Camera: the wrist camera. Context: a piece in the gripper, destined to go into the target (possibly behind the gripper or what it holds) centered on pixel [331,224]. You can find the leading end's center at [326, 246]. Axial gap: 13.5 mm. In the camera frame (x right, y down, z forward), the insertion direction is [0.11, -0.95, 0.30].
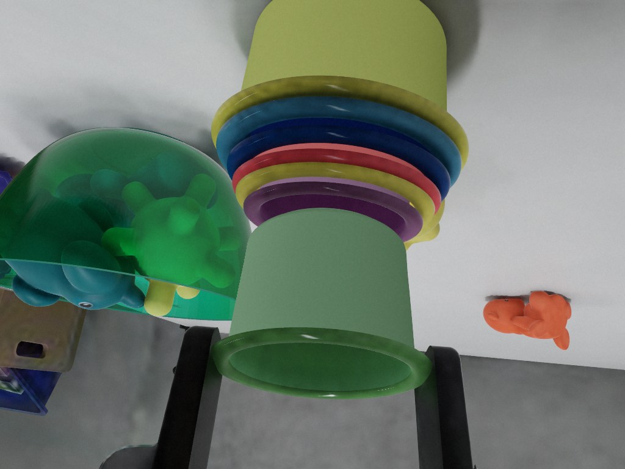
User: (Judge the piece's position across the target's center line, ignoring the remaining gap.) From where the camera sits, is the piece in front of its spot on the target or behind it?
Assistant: in front
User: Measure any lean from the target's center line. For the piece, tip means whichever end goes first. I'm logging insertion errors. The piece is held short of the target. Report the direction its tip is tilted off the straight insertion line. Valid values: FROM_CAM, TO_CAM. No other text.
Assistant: FROM_CAM
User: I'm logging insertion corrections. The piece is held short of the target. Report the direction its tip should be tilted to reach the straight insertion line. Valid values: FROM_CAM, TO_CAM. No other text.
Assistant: TO_CAM
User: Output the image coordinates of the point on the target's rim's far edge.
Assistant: [329, 245]
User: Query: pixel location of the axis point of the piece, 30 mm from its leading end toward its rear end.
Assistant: [320, 348]
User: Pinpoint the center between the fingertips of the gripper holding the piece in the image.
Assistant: [320, 338]
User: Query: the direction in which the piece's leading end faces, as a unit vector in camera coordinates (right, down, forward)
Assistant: [0.06, -0.86, 0.51]
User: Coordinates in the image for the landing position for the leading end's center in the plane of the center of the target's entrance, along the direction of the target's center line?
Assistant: [331, 202]
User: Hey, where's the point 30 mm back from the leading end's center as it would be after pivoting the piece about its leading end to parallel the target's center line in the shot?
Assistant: [314, 353]
